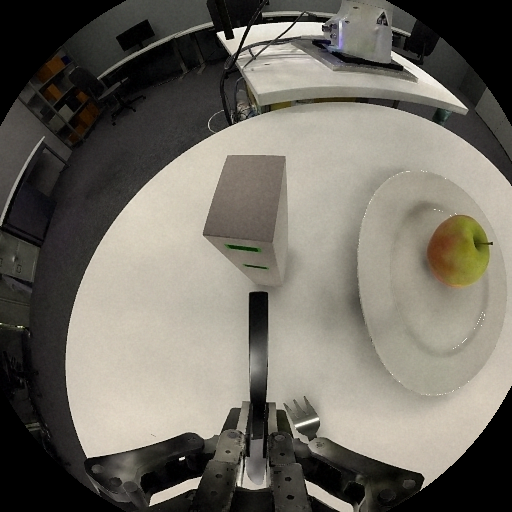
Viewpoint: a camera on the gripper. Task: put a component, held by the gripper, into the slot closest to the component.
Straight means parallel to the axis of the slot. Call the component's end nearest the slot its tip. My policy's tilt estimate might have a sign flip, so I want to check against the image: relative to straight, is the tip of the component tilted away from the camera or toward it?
The tip is tilted toward the camera.

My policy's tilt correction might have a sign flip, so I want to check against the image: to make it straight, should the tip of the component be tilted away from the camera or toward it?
The tip should be tilted away from the camera.

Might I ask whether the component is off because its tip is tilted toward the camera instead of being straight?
Yes

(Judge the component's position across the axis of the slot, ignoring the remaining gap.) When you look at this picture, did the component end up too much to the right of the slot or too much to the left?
right

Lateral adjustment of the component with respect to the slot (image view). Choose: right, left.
Left

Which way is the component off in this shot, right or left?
It's off to the right.

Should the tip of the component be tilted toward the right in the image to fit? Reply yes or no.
yes

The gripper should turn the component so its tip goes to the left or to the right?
So the tip goes to the right.

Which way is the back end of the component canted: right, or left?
It's canted right.
